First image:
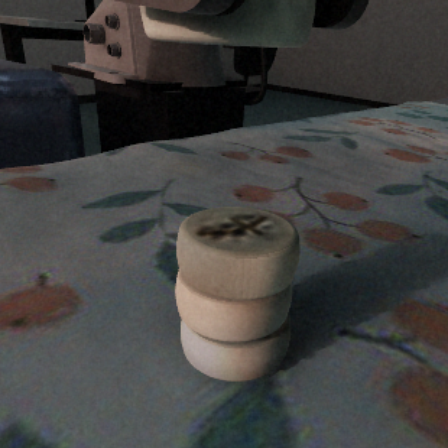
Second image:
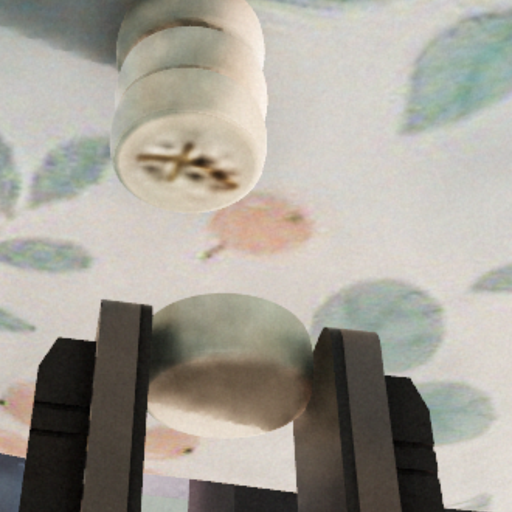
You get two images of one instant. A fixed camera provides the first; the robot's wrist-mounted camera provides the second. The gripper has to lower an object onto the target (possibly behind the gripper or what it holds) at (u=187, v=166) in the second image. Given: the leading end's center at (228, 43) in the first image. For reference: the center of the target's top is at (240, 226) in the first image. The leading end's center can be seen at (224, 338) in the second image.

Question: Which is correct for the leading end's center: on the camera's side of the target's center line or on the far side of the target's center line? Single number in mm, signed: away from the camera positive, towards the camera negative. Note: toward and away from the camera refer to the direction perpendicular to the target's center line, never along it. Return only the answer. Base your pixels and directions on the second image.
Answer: 0

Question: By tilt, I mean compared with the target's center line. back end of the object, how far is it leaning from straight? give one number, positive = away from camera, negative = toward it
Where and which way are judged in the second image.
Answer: +2°

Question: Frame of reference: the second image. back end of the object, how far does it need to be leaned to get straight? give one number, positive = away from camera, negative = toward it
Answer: -2°

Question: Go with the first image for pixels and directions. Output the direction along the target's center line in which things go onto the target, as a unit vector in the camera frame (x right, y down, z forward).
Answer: [-0.08, 0.88, 0.47]

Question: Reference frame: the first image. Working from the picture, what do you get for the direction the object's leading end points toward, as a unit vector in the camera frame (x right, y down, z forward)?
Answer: [-0.04, 0.88, 0.47]

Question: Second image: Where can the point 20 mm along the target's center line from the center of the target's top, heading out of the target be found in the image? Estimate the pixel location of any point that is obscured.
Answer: (181, 266)

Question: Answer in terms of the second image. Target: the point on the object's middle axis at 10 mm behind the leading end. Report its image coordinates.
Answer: (223, 399)

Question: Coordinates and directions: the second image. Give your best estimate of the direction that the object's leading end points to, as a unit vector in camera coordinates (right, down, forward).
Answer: [0.03, -0.83, 0.55]

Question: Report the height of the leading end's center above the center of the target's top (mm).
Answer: 32 mm

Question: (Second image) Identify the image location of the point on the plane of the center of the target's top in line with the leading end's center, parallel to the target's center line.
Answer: (230, 169)

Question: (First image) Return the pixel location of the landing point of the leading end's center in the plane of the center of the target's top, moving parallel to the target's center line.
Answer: (220, 238)

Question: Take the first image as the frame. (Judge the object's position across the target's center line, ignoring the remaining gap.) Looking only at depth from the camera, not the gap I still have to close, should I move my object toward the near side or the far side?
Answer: Toward the far side.

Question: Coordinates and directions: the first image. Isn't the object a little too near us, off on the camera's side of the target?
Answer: Yes
